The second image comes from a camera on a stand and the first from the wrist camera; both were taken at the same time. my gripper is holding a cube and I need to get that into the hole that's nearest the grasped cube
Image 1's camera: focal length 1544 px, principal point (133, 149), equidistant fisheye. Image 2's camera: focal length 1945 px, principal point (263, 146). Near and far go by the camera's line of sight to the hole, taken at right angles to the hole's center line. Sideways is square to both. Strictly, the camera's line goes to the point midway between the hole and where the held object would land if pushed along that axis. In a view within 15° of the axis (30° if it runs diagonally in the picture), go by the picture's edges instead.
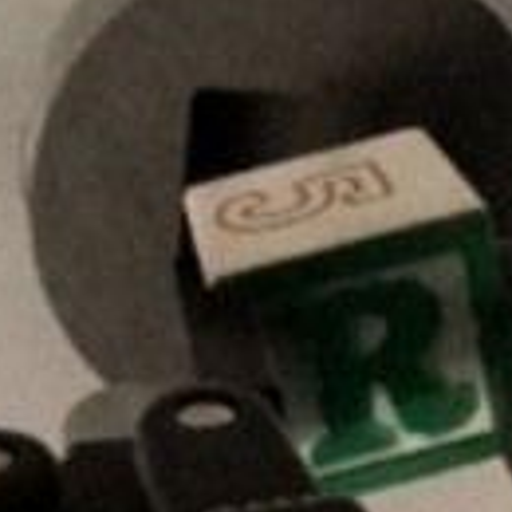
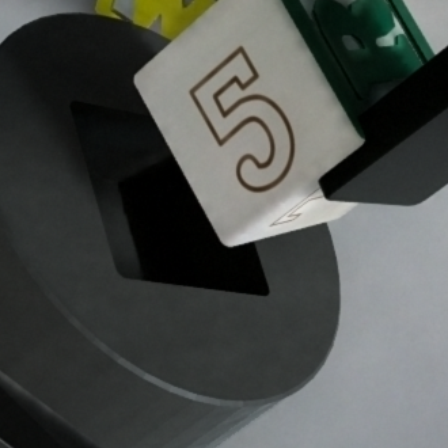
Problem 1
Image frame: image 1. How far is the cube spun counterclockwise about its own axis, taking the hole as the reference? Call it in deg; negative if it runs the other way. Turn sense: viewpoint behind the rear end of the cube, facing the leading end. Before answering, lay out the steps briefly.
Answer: Across its leading end, its midline runs from (209, 299) to (445, 236)
Matched to the hole, that would run from (206, 263) to (446, 271)
So it's rolled about 18° counterclockwise
Answer: 18
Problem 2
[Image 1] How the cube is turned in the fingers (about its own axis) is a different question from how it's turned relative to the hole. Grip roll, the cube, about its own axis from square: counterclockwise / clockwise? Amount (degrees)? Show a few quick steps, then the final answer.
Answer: Across its leading end, its midline runs from (209, 299) to (445, 236)
Square in the fingers, that would run from (205, 274) to (447, 260)
So it's rolled about 13° counterclockwise
Answer: 13° counterclockwise
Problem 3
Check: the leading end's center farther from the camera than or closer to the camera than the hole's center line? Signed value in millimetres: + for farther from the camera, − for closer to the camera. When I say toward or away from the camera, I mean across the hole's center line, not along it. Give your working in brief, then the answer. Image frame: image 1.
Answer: Image 1: leading end at (328, 267), hole at (303, 209)
Image 2: leading end at (236, 150), hole at (170, 199)
Let g be the gap along the axis, d the offset away from image 1's camera, and s the offset to the right in image 1
s ≈ -0.6 mm
In image 1 it looks 7.9 mm out along the axis: 0.35 g + 0.94 d = 7.9
In image 2 it looks 12.6 mm out along the axis: 0.79 g + 0.61 d + 0.04 s = 12.6
Solving: g = 13.3 mm, d = 3.4 mm
Answer: 3.4
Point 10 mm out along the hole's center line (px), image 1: (316, 234)
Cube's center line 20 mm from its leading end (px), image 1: (356, 330)
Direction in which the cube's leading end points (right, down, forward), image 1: [-0.04, -0.28, 0.96]
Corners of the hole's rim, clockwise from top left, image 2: (67, 99), (217, 128), (272, 297), (118, 278)
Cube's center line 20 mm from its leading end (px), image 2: (322, 81)
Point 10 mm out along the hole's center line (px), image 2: (210, 165)
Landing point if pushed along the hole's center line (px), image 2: (184, 194)
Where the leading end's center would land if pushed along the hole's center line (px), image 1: (310, 232)
